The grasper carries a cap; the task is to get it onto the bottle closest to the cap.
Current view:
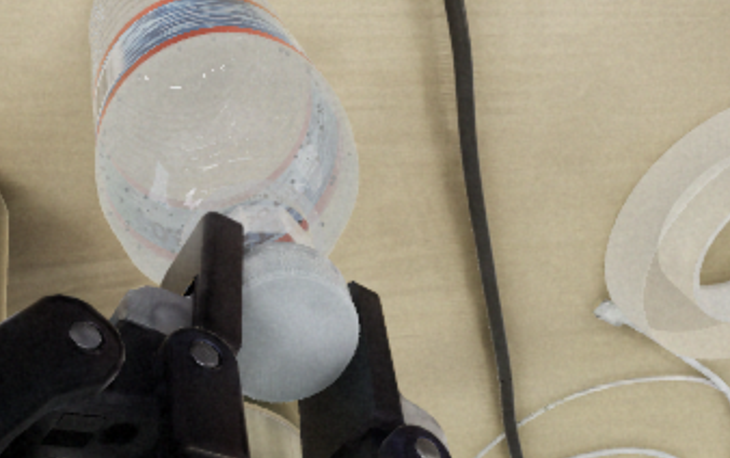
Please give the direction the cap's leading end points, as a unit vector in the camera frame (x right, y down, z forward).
[-0.09, -0.47, 0.88]
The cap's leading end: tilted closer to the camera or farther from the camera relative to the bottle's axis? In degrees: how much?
8° farther
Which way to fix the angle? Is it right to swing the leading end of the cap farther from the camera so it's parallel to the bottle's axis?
no
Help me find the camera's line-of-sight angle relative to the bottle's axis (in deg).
34
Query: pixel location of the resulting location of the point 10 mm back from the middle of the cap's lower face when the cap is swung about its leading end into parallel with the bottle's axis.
[285, 341]
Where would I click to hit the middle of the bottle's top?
[262, 274]
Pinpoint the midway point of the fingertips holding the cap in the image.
[271, 283]
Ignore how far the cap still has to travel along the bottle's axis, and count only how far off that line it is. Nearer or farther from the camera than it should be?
farther
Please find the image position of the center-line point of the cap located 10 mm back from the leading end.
[283, 335]
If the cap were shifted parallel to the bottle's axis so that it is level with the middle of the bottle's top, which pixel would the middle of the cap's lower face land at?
[264, 280]
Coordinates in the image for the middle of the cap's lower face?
[275, 310]
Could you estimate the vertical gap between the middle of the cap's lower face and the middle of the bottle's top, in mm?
10.9
